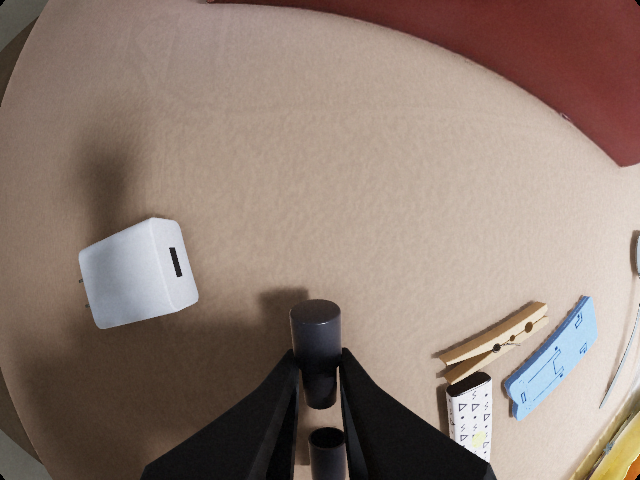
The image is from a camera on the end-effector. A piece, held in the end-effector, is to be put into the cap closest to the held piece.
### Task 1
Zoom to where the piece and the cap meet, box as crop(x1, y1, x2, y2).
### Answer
crop(190, 210, 460, 480)
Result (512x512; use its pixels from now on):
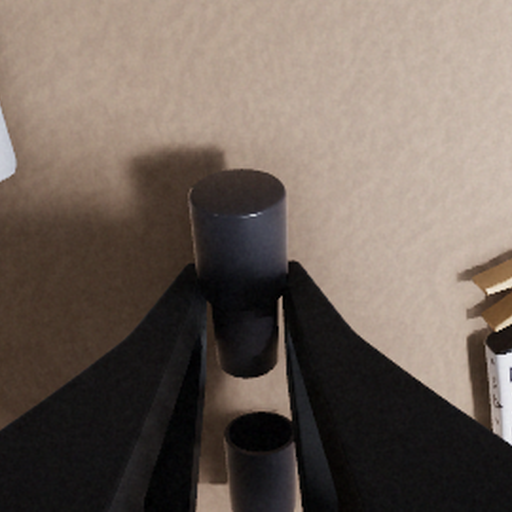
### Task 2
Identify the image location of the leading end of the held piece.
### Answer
(247, 356)
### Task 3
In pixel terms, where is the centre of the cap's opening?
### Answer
(260, 431)
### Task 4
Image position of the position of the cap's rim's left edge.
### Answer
(228, 432)
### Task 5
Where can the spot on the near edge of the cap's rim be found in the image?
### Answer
(261, 452)
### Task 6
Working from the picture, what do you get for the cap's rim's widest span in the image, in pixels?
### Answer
64
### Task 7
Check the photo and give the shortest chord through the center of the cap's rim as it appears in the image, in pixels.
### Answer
39
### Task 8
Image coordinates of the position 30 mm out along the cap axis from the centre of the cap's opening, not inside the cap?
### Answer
(256, 333)
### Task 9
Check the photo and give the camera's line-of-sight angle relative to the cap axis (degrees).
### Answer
49
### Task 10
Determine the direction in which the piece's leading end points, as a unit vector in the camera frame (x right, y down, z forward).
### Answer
[0.04, 0.97, 0.24]
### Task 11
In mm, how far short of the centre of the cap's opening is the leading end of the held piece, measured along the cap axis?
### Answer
25 mm
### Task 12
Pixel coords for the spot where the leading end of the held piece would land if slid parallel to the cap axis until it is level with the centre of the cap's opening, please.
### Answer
(251, 436)
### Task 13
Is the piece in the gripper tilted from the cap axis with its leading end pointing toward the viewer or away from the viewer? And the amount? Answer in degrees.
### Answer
14° away
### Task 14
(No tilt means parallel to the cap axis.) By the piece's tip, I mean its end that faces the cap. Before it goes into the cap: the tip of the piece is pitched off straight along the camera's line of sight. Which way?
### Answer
Away from the lens
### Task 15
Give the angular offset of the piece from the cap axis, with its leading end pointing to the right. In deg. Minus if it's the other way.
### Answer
1
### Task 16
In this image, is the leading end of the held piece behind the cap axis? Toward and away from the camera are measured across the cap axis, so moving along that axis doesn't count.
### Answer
No
